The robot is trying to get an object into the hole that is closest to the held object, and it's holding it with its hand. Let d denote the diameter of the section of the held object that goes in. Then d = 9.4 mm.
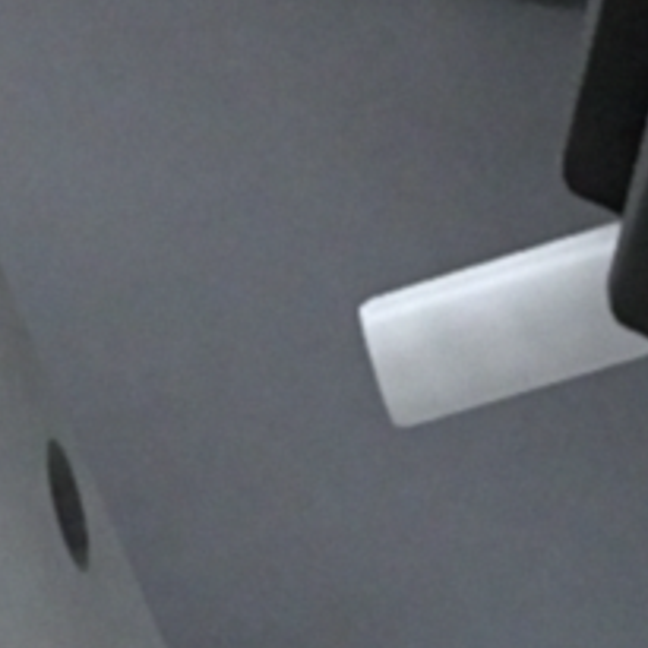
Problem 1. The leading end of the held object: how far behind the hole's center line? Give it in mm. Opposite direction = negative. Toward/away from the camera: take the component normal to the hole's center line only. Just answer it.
7.1
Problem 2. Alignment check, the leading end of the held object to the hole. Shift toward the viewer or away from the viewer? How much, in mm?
Toward, 7.1 mm
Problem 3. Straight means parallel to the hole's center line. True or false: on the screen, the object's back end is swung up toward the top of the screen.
True
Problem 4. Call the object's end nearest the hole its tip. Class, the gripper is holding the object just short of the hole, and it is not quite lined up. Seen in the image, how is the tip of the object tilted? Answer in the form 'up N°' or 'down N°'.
down 3°
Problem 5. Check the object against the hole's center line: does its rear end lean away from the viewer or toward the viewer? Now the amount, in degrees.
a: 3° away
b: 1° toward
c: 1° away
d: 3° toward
a
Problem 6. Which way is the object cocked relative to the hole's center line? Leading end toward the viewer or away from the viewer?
Toward
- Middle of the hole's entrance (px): (68, 505)
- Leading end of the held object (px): (378, 366)
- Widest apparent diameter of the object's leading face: 130 px
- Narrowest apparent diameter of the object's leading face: 9 px
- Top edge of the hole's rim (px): (51, 436)
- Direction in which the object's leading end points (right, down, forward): [-0.92, 0.27, 0.27]
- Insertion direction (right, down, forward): [-0.92, 0.22, 0.31]
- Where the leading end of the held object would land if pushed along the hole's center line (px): (73, 444)
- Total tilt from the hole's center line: 4°
